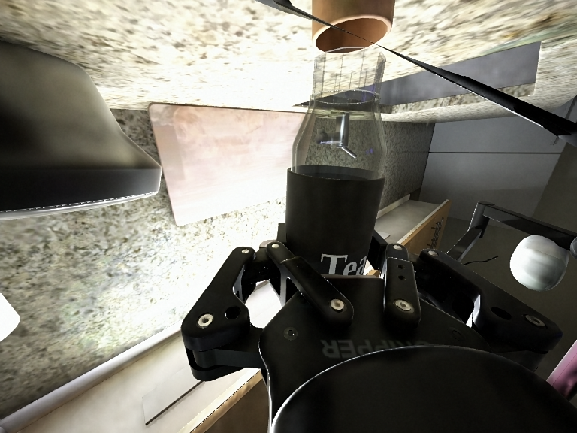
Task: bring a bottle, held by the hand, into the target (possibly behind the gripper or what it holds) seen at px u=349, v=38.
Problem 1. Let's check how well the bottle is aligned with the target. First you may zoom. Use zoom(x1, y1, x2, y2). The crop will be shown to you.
zoom(210, 0, 530, 320)
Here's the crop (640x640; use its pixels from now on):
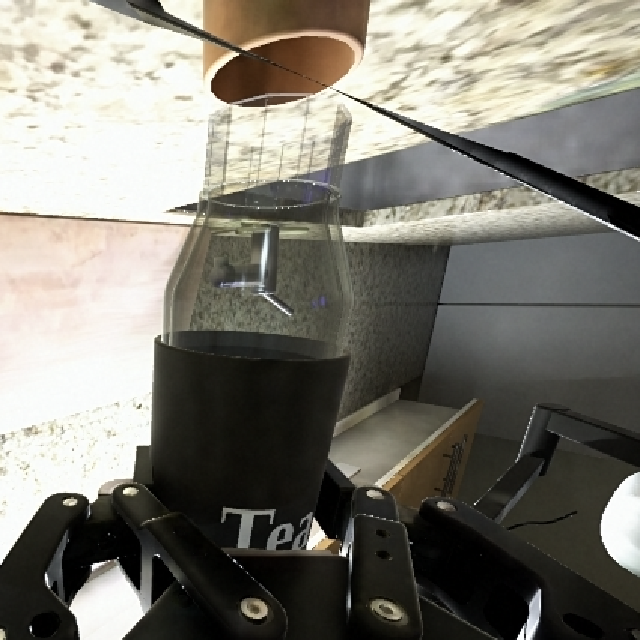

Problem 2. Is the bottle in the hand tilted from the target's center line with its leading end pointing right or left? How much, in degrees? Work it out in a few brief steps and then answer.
Leading end at (276,124)
50 mm back along its center line: (253,303)
If it were straight, that would be at (266,303)
The difference has a component of 13.5 px left
At about 3.02 px/mm, that's 13.5 / 3.02 = 4.5 mm
Its back end leans asin(4.5 / 50) = 5° that way, so its leading end points right
Answer: Right, 5 degrees

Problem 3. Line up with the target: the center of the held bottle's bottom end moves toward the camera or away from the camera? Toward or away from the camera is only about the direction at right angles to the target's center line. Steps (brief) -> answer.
Leading end at (276,124), target at (279,77)
Gap along the axis ≈ 15.8 mm
Pushed straight in, it lands at (280,54)
Its miss has a component of 22.1 px toward the camera
Scale that way ≈ 1.68 px/mm
Offset = 22.1 / 1.68 = 13.2 mm
Answer: Away
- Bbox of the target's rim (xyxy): [210, 35, 355, 106]
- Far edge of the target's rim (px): (277,104)
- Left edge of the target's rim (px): (210,90)
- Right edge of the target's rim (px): (354,63)
